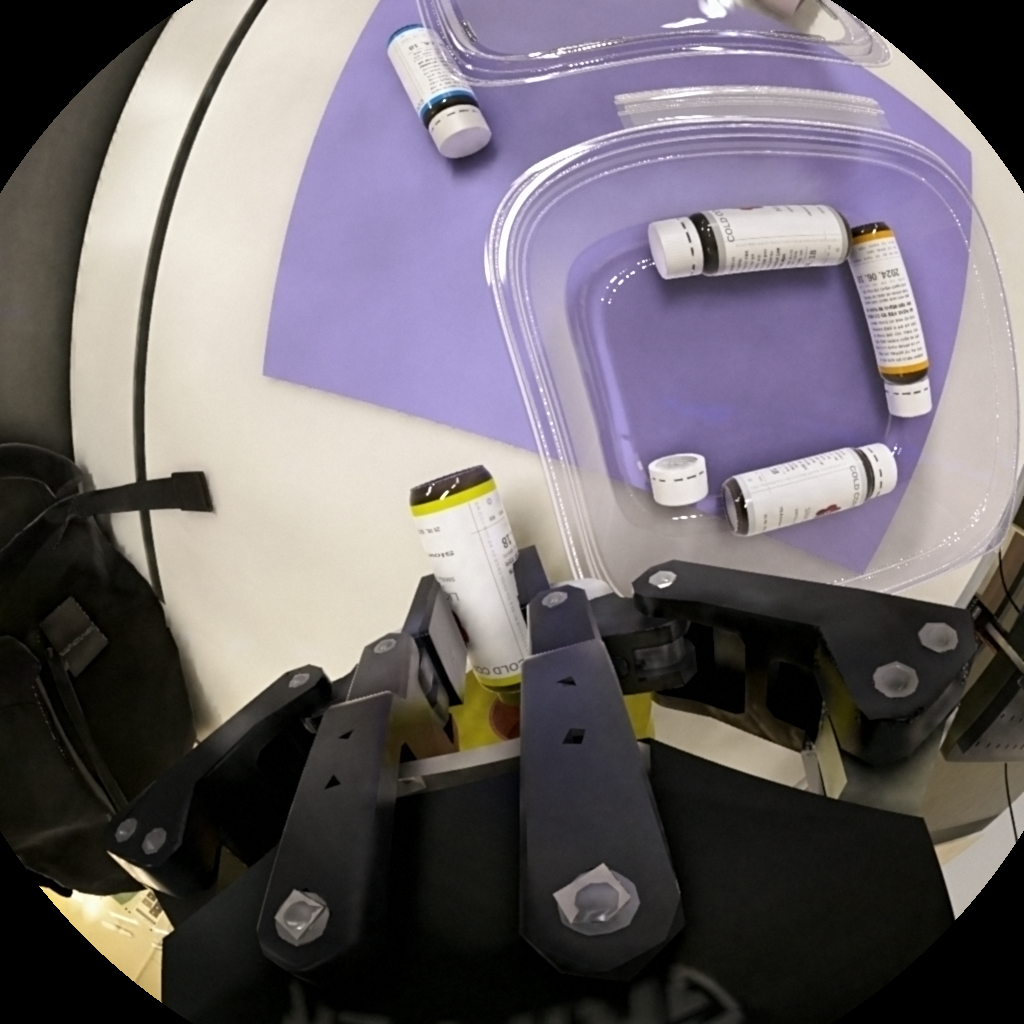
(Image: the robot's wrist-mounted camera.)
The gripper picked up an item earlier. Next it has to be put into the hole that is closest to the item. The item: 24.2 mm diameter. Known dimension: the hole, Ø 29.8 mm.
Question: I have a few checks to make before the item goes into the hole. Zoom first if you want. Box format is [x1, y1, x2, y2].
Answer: [270, 430, 730, 890]
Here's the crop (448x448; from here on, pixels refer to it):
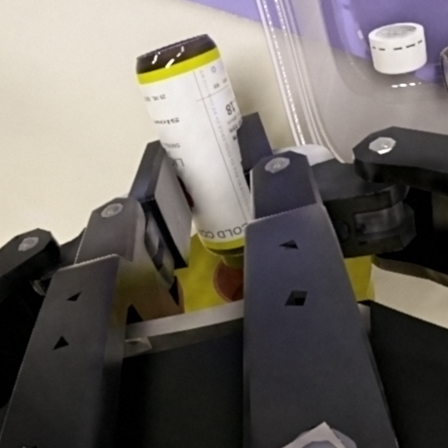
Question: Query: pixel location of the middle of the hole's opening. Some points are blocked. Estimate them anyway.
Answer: (258, 270)
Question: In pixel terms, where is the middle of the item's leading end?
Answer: (246, 252)
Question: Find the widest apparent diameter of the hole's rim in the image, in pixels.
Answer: 88 px
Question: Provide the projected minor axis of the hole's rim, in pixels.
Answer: 59 px
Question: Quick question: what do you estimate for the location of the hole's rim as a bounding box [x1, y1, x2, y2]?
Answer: [216, 240, 302, 303]
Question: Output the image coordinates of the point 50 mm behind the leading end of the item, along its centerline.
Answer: (194, 112)
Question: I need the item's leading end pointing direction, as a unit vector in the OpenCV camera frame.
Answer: [0.30, 0.94, 0.18]
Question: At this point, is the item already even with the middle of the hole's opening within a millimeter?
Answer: No
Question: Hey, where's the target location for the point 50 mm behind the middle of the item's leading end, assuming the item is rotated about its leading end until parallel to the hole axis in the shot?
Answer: (199, 118)
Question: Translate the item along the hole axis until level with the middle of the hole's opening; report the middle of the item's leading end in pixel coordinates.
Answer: (253, 272)
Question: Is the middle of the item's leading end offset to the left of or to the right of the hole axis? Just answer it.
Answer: Left
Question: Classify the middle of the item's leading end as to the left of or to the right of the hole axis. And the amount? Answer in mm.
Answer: Left, 2 mm
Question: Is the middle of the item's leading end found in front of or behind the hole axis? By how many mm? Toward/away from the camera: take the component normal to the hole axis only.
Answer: 0 mm
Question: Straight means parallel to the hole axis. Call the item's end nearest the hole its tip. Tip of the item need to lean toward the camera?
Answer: No
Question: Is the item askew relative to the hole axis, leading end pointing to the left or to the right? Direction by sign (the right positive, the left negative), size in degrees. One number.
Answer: 1
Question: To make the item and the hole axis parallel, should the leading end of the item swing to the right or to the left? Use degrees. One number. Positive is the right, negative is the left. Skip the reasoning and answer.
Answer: -1
